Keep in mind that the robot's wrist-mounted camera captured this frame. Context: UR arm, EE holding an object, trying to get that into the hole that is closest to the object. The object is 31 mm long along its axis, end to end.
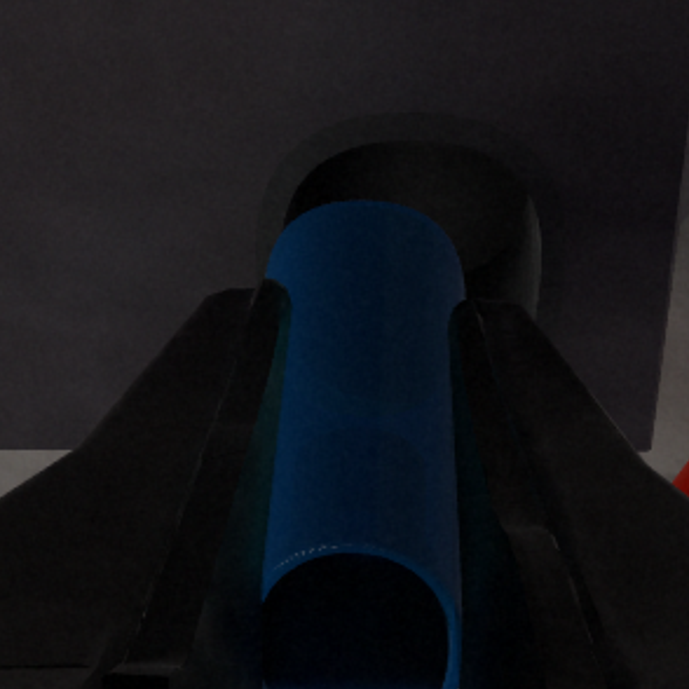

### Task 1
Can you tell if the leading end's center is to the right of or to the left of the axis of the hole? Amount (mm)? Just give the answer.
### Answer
left, 4 mm
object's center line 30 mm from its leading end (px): [353, 647]
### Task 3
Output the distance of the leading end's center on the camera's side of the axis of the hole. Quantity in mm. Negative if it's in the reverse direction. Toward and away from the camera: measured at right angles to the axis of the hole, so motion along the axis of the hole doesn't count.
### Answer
4
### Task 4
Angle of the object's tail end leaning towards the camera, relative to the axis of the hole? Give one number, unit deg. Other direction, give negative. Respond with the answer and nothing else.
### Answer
0
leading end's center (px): [365, 316]
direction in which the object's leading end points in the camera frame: [0.00, -0.64, 0.77]
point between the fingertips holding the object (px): [363, 283]
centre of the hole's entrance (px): [410, 280]
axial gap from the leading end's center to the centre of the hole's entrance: 8 mm
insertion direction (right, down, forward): [0.00, -0.65, 0.76]
